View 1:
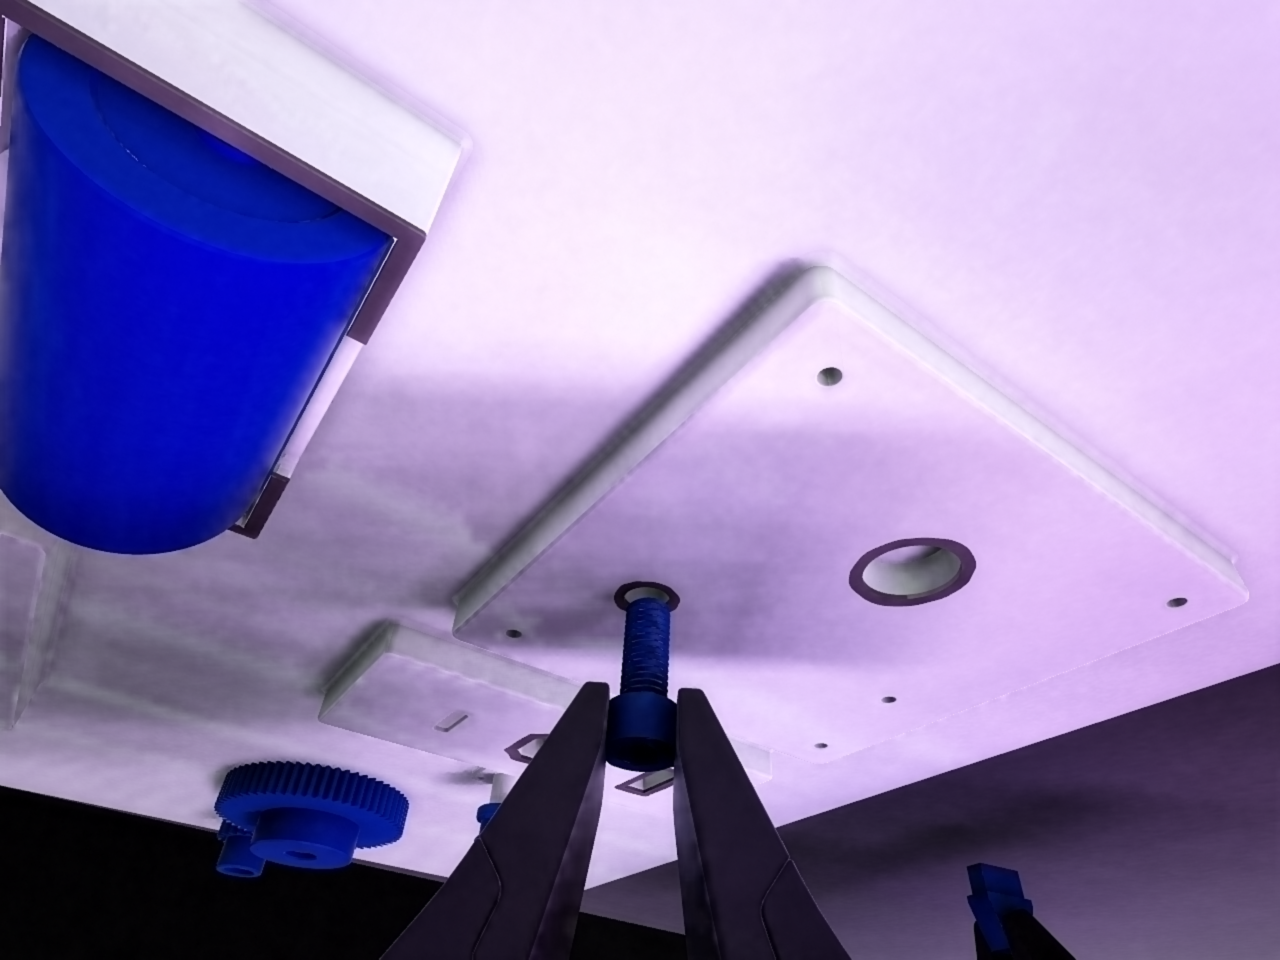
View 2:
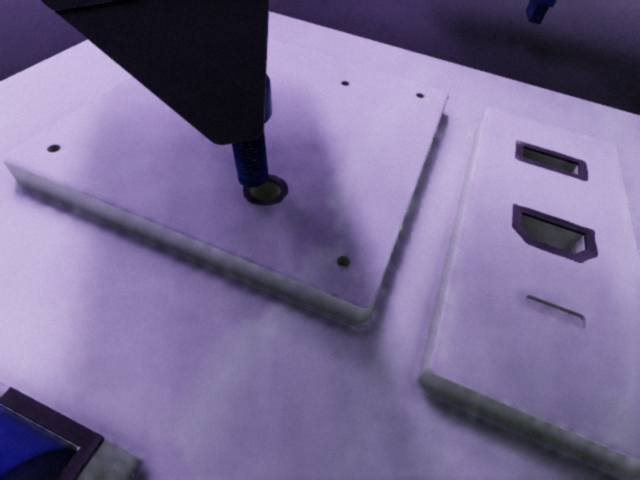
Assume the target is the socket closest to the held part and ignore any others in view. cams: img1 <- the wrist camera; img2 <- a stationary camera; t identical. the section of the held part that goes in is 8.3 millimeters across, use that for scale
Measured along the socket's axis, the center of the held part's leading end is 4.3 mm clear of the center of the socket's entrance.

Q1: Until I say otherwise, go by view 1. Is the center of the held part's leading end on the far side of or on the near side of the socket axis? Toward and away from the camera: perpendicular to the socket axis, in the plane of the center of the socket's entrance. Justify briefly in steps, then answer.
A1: View 1: leading end at (648, 610), socket at (646, 599)
View 2: leading end at (253, 177), socket at (265, 189)
Let g be the gap along the axis, d the offset away from view 1's camera, and s the offset to the right in view 1
s ≈ 0.4 mm
In view 1 it looks 2.0 mm out along the axis: 0.85 g + 0.53 d = 2.0
In view 2 it looks -3.2 mm across the axis (right is positive): 0.99 d - 0.11 s = -3.2
Solving: g = 4.3 mm, d = -3.2 mm
Answer: Near side
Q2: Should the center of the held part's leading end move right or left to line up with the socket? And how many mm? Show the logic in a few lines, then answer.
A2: Leading end at (648, 610), socket at (646, 599)
Gap along the axis ≈ 4.3 mm
Pushed straight in, it lands at (649, 590)
Its miss has a component of 2.2 px right
Scale that way ≈ 5.21 px/mm
Offset = 2.2 / 5.21 = 0.4 mm
Answer: 0.4 mm left
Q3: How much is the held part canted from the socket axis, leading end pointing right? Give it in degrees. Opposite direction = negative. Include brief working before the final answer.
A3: Leading end at (648, 610)
20 mm back along its center line: (642, 709)
If it were straight, that would be at (644, 712)
The difference has a component of 1.7 px left
At about 5.91 px/mm, that's 1.7 / 5.91 = 0.3 mm
Its rear end leans asin(0.3 / 20) = 1° that way, so its leading end points right
Answer: 1
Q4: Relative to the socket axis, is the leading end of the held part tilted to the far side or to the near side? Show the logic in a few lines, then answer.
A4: Leading end at (648, 610)
20 mm back along its center line: (642, 709)
If it were straight, that would be at (644, 712)
The difference has a component of 3.4 px to the near side
At about 2.51 px/mm, that's 3.4 / 2.51 = 1.4 mm
Its rear end leans asin(1.4 / 20) = 4° that way, so its leading end points to the far side
Answer: Far side
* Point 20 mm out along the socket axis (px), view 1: (642, 696)
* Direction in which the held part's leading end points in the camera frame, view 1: [0.06, -0.71, 0.70]
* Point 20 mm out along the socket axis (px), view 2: (264, 129)
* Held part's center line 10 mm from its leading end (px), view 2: (249, 148)
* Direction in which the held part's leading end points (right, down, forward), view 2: [-0.04, 0.60, 0.80]
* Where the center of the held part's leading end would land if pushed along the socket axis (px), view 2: (254, 189)
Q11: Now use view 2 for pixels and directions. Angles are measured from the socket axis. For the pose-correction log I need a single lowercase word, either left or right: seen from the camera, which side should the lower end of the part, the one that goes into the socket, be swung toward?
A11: left
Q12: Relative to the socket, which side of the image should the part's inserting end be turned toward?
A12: Left
